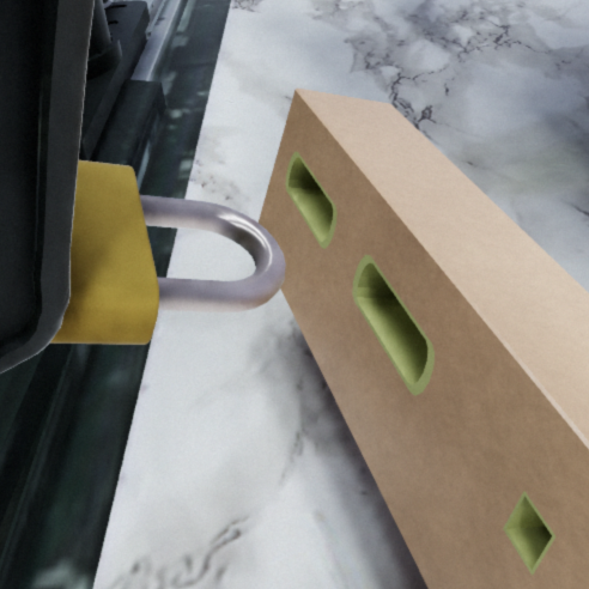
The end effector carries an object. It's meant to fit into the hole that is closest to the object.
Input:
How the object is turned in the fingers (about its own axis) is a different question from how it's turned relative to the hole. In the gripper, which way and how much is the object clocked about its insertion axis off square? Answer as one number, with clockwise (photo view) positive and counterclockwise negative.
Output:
7°
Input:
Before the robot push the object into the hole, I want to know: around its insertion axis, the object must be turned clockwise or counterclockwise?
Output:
Counterclockwise
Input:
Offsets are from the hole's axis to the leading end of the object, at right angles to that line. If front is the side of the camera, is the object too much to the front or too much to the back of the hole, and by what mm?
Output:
Too much to the front, 5.9 mm.
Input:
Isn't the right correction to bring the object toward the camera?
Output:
No
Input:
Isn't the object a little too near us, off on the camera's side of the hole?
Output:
Yes
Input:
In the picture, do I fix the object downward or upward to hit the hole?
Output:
Fix it downward in the picture.
